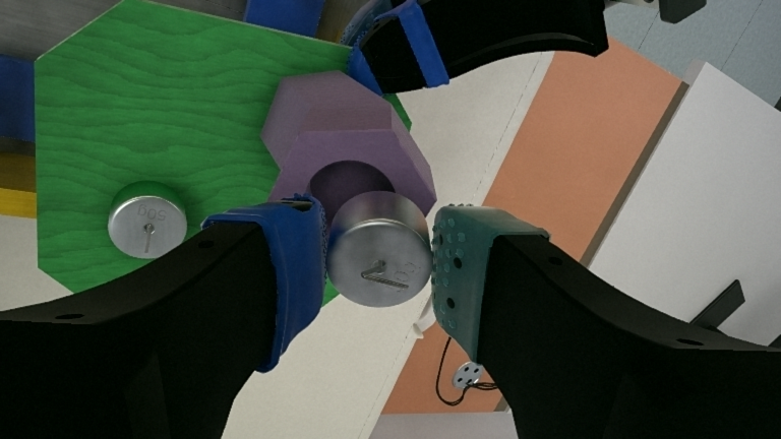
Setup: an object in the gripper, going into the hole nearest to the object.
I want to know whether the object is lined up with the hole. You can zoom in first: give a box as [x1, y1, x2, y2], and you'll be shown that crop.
[250, 90, 530, 370]
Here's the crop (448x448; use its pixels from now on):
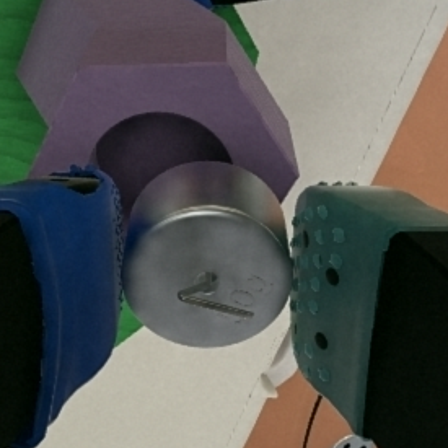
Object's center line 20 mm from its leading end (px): (207, 304)
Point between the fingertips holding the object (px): (208, 224)
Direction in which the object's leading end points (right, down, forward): [-0.02, -0.49, 0.87]

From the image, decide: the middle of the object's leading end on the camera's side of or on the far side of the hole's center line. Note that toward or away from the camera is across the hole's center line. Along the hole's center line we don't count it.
Far side

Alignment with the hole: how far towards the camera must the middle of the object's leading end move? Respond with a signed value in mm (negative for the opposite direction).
+1
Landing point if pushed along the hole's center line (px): (208, 192)
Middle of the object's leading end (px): (207, 229)

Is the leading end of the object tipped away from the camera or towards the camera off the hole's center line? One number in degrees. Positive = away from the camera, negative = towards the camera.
-1
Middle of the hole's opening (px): (160, 181)

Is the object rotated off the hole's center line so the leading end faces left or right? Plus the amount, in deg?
Left, 1°
